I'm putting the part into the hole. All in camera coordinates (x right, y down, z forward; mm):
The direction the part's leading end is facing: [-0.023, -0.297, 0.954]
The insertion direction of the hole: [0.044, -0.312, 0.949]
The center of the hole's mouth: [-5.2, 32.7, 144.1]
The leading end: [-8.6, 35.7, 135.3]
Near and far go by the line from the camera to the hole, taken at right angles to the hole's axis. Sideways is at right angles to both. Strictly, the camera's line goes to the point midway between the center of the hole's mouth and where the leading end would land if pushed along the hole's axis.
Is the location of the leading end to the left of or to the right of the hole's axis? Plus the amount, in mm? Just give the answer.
2.9 mm left

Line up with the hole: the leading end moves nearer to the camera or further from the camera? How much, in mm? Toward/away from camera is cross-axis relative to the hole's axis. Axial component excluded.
0.5 mm nearer

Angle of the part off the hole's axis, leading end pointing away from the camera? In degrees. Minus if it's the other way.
1

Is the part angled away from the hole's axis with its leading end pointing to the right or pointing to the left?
Left
